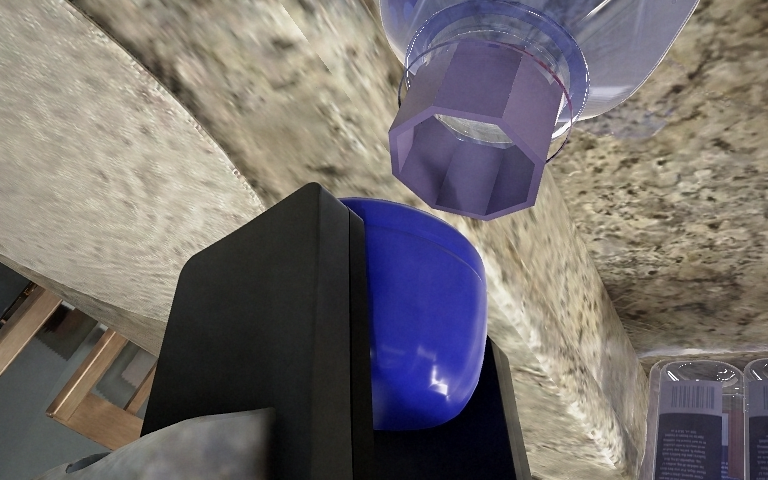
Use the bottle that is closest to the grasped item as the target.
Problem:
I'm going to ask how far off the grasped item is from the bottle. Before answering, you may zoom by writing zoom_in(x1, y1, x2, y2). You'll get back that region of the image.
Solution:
zoom_in(200, 0, 650, 450)
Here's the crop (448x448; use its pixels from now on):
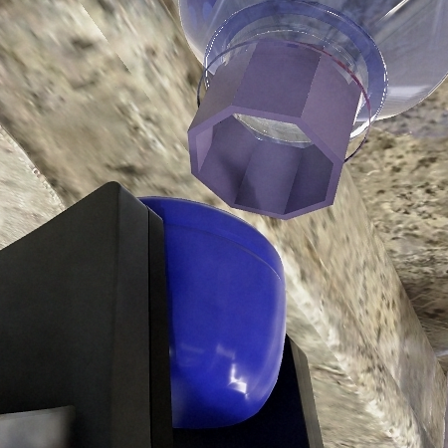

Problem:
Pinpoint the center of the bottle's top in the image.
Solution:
[261, 168]

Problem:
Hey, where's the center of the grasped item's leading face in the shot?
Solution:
[174, 259]

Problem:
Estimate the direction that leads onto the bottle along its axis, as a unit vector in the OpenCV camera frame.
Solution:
[0.33, -0.80, 0.51]

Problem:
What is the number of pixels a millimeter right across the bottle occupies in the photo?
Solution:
6.2

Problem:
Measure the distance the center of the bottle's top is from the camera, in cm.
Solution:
8.8 cm

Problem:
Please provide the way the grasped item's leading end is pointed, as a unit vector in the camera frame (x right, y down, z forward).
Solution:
[0.14, -0.83, 0.54]

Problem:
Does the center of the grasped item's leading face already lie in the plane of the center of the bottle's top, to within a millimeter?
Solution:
No

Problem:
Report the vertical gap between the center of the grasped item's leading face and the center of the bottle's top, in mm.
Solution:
21

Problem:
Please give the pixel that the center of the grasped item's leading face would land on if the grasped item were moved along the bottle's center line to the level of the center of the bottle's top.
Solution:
[218, 153]

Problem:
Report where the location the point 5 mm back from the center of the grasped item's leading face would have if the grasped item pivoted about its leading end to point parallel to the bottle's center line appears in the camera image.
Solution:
[162, 288]

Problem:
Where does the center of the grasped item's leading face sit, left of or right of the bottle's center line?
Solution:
Left

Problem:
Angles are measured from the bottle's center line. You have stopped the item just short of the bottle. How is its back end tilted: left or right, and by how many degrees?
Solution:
Right, 11°

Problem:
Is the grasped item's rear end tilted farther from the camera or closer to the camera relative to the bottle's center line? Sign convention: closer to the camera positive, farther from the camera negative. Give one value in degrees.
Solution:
3

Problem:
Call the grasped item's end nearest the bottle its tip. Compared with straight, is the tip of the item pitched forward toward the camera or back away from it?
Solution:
The tip is pitched back away from the camera.
